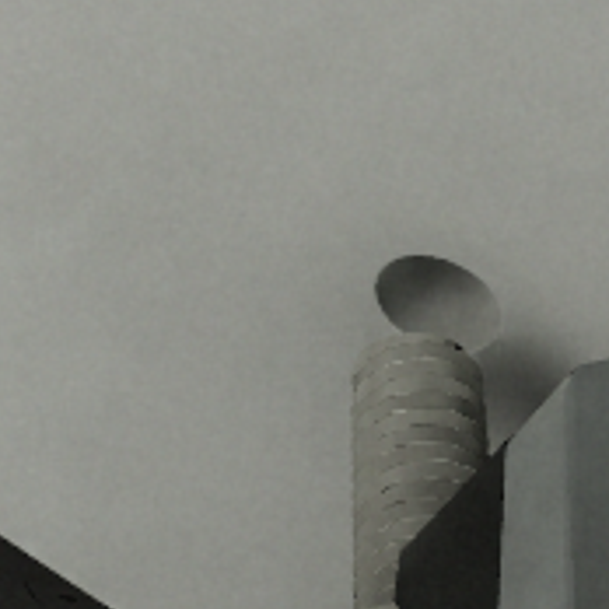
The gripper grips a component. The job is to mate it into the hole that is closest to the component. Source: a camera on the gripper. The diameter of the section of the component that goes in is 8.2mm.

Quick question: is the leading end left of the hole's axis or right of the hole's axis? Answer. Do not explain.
Right
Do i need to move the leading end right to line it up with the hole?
No
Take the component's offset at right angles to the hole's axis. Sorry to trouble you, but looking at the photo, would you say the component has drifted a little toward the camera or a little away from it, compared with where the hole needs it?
toward
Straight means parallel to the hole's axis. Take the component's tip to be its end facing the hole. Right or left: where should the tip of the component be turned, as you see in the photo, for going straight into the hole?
right
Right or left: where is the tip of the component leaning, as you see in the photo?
left
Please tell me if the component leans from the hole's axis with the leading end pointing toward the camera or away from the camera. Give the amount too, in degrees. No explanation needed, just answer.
7° away
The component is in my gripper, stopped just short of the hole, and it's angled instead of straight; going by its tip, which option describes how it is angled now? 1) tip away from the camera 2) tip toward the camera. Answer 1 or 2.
1
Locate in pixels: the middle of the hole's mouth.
(437,306)
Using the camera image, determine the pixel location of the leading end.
(416,375)
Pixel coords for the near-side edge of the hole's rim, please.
(456,266)
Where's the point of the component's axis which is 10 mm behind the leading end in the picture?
(423,503)
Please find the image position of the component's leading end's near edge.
(434,331)
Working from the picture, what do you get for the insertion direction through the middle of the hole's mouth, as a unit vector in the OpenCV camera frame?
[0.31, -0.63, 0.71]
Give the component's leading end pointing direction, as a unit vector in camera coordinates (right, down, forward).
[-0.06, -0.66, 0.75]
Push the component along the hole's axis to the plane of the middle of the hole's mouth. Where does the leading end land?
(460,280)
